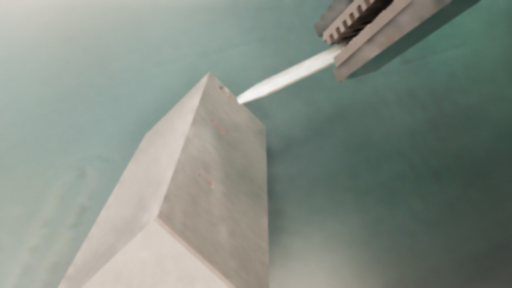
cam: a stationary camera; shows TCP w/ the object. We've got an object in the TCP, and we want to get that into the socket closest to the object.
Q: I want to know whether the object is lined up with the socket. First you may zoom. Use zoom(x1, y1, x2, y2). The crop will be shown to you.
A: zoom(160, 0, 340, 180)
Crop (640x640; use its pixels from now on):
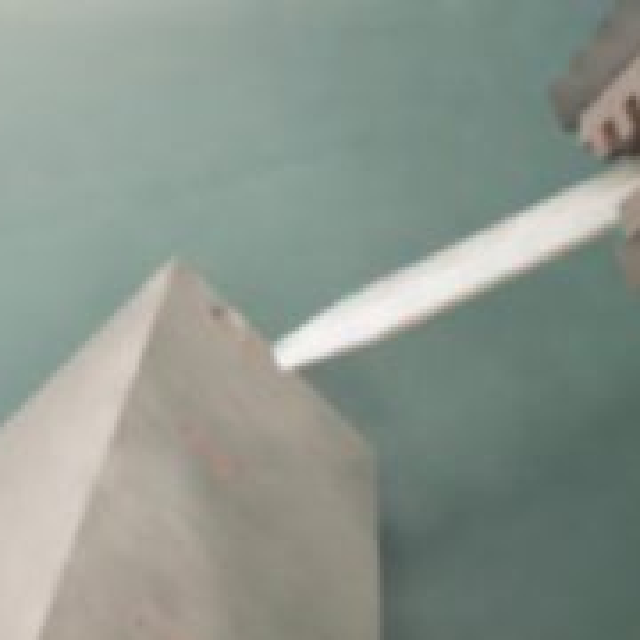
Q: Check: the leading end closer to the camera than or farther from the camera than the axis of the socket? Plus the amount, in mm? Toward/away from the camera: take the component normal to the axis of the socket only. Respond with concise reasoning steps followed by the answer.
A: Leading end at (280,358), socket at (208,451)
Gap along the axis ≈ 9.7 mm
Pushed straight in, it lands at (197,437)
Its miss has a component of 2.0 px farther from the camera
Scale that way ≈ 2.96 px/mm
Offset = 2.0 / 2.96 = 0.7 mm
Answer: farther, 0.7 mm
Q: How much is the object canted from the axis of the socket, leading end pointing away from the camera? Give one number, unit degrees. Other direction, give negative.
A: 8
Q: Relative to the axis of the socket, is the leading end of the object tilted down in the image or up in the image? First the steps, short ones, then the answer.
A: Leading end at (280,358)
30 mm back along its center line: (609,200)
If it were straight, that would be at (548,101)
The difference has a component of 113.1 px down in the image
At about 12.74 px/mm, that's 113.1 / 12.74 = 8.9 mm
Its back end leans asin(8.9 / 30) = 17° that way, so its leading end points up in the image
Answer: up
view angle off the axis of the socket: 76°
